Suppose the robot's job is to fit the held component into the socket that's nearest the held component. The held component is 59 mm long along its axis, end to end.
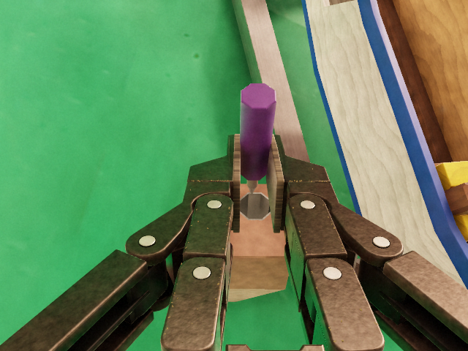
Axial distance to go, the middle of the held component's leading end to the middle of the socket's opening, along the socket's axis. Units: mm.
0.4 mm
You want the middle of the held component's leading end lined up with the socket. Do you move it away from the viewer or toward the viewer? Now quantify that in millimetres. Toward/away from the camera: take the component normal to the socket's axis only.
7.0 mm toward
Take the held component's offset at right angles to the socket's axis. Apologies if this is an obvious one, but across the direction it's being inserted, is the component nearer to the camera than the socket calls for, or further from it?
further
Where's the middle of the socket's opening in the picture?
[255, 206]
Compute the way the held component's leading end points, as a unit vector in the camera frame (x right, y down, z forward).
[0.00, 0.54, 0.84]
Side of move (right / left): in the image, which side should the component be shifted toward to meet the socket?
Right
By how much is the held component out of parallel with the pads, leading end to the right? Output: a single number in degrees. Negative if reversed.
0
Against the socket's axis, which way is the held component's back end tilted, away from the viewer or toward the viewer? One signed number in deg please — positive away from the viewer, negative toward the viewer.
-5
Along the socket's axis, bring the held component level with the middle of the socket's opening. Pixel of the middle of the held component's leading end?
[251, 191]
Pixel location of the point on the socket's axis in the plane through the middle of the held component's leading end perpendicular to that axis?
[255, 205]
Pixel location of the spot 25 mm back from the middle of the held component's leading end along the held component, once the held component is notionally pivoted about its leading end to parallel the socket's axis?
[254, 152]
